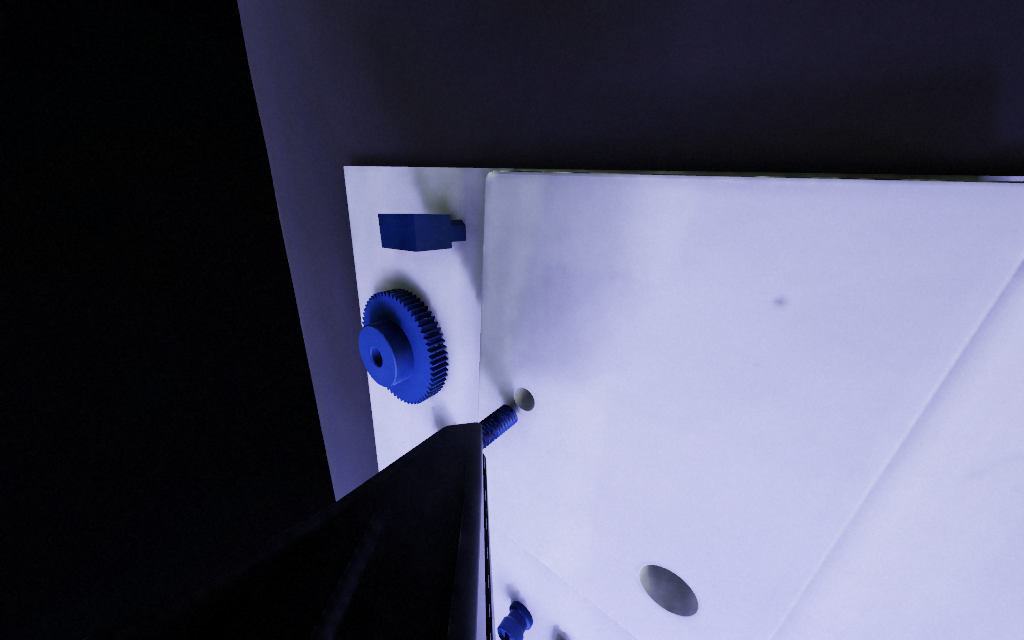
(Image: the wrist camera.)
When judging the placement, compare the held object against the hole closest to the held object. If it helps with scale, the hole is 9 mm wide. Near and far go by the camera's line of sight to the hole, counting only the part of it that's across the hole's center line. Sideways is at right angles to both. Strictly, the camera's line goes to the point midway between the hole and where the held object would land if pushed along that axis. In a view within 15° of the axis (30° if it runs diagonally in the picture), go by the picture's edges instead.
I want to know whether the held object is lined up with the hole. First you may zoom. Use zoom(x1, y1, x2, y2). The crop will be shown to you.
zoom(450, 360, 550, 460)
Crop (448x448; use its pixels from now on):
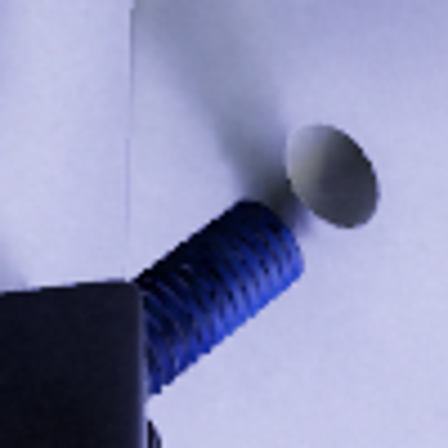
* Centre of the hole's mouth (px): (330, 176)
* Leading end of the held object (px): (268, 239)
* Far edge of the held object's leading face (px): (249, 254)
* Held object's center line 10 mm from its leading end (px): (179, 310)
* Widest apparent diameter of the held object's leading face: 100 px
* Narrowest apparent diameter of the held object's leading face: 48 px
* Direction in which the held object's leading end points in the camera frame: [0.69, -0.37, 0.62]
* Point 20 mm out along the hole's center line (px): (170, 304)
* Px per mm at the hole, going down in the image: 12.6
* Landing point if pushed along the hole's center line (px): (287, 224)
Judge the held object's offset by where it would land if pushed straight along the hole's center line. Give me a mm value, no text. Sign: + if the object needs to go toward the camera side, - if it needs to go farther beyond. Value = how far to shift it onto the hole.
8
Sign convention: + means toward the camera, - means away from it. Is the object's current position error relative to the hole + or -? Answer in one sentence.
The error is -.
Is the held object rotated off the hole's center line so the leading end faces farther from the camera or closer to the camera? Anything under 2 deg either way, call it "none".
Closer
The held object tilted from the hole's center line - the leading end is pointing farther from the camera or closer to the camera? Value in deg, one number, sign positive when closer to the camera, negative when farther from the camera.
+12
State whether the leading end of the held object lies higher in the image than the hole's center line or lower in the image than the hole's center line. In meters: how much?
Lower, 0.001 m
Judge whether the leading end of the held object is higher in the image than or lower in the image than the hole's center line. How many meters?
Lower, 0.001 m
